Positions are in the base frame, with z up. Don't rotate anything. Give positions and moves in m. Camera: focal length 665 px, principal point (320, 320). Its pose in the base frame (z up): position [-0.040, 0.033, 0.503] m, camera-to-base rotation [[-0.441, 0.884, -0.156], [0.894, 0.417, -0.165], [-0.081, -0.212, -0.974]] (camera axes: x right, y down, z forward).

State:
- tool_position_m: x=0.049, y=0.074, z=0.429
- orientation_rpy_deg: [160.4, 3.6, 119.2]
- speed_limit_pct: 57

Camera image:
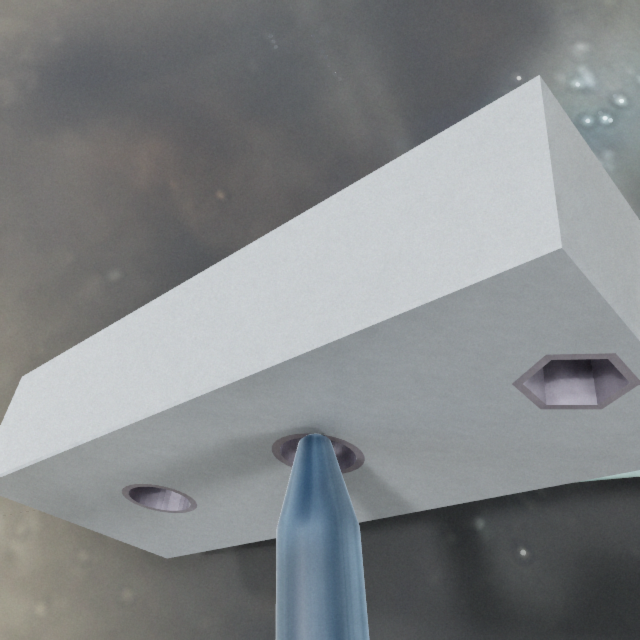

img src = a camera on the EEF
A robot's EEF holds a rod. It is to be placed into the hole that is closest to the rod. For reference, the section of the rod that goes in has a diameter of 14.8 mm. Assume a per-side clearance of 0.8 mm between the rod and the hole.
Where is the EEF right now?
x=0.049, y=0.074, z=0.429
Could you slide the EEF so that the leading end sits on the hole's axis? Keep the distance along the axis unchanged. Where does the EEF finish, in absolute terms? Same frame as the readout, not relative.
x=0.053, y=0.076, z=0.419
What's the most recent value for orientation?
[160.4, 3.6, 119.2]
